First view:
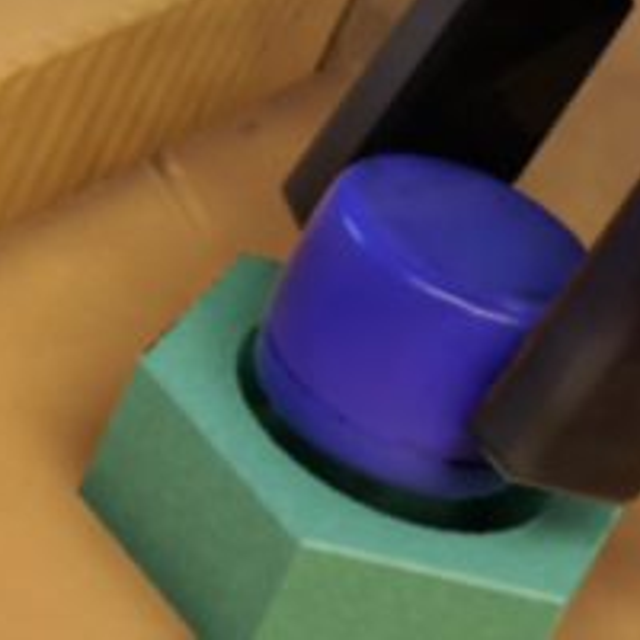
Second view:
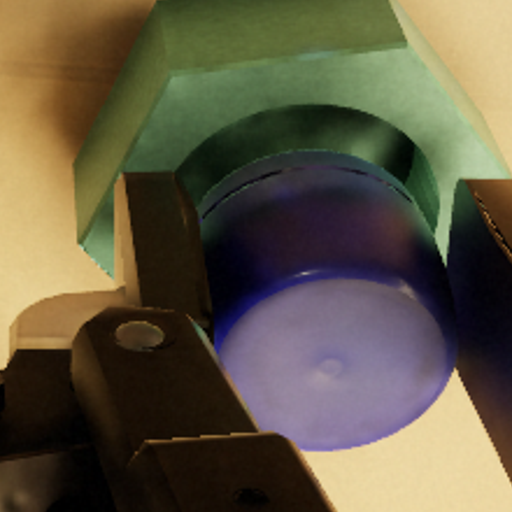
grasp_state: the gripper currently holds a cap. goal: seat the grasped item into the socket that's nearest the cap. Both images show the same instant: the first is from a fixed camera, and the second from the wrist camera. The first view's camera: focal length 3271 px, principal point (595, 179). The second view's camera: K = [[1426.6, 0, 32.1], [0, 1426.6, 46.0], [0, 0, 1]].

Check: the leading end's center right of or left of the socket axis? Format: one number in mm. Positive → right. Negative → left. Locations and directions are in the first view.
-1.3
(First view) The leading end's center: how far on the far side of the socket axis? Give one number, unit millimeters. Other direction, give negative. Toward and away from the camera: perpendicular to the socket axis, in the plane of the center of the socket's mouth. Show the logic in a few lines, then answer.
The first view: leading end at (389, 406), socket at (398, 417)
The second view: leading end at (301, 244), socket at (298, 221)
Let g be the gap along the axis, d the offset away from the first view's camera, and s the offset to the right in the first view
s ≈ -1.3 mm
In the first view it looks 0.6 mm out along the axis: 0.86 g + 0.51 d = 0.6
In the second view it looks 2.9 mm out along the axis: 0.64 g - 0.69 d - 0.34 s = 2.9
Solving: g = 1.8 mm, d = -1.9 mm
=> -1.9
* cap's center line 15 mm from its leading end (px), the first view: (449, 286)
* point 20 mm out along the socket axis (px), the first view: (478, 261)
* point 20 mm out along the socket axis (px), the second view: (328, 331)
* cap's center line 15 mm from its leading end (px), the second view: (320, 326)
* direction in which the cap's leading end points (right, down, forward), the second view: [0.01, -0.51, 0.86]
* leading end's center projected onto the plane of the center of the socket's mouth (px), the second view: (299, 235)
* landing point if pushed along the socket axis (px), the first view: (382, 420)
